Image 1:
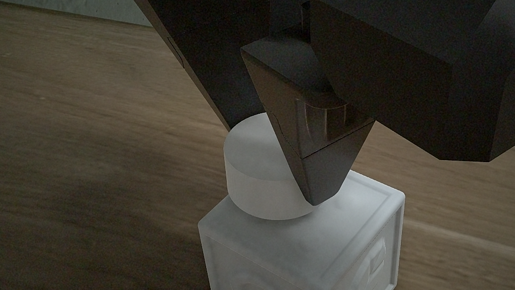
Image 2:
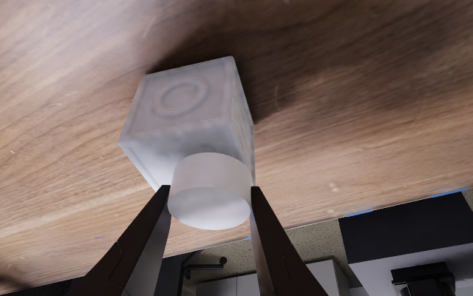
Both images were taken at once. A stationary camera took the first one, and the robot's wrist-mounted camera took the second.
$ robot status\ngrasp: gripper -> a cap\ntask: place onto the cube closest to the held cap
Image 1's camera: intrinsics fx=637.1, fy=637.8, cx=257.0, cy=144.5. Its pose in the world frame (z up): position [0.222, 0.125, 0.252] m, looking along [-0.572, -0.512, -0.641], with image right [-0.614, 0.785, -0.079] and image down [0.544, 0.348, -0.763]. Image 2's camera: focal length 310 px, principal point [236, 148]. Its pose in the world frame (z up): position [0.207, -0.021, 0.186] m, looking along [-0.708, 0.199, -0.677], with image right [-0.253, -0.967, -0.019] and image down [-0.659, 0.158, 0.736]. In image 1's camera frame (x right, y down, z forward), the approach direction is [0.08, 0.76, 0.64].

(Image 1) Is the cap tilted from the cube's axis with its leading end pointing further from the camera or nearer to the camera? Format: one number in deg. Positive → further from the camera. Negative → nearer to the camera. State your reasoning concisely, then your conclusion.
Leading end at [279, 182]
10 mm back along its center line: [278, 160]
If it were straight, that would be at [277, 160]
The difference has a component of 0.1 px nearer to the camera
At about 1.94 px/mm, that's 0.1 / 1.94 = 0.1 mm
Its back end leans asin(0.1 / 10) = 1° that way, so its leading end points further from the camera
Answer: 1

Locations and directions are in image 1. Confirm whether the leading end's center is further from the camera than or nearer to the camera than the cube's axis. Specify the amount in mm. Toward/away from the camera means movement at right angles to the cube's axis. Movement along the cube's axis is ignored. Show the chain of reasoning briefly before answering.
Image 1: leading end at [279, 182], cube at [301, 207]
Image 2: leading end at [212, 177], cube at [191, 169]
Let g be the gap along the axis, d the offset away from image 1's camera, and s the offset to the right in image 1
s ≈ -7.4 mm
In image 1 it looks 9.2 mm out along the axis: 0.7 g + 0.72 d + 0.02 s = 9.2
In image 2 it looks 10.1 mm across the axis (right is positive): 0.9 d - 0.43 s = 10.1
Solving: g = 5.4 mm, d = 7.7 mm
Answer: 7.7 mm further

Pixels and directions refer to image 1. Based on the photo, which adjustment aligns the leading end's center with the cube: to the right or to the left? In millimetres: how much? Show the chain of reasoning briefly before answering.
Leading end at [279, 182], cube at [301, 207]
Gap along the axis ≈ 5.5 mm
Pushed straight on, it lands at [280, 193]
Its miss has a component of 20.9 px to the left
Scale that way ≈ 2.84 px/mm
Offset = 20.9 / 2.84 = 7.4 mm
Answer: 7.4 mm right
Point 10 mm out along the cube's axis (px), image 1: [300, 186]
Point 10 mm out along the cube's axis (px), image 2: [189, 186]
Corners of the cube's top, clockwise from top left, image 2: [114, 141], [230, 120], [256, 192], [164, 205]
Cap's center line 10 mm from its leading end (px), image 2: [210, 195]
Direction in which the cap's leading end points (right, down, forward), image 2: [0.04, -0.75, 0.66]
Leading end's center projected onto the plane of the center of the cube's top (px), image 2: [213, 168]

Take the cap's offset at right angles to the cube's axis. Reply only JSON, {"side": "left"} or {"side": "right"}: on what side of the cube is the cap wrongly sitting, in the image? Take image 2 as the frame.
{"side": "right"}

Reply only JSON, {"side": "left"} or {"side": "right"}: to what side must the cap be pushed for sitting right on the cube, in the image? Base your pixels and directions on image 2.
{"side": "left"}

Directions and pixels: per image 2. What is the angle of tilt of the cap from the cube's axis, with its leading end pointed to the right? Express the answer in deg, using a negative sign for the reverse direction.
1
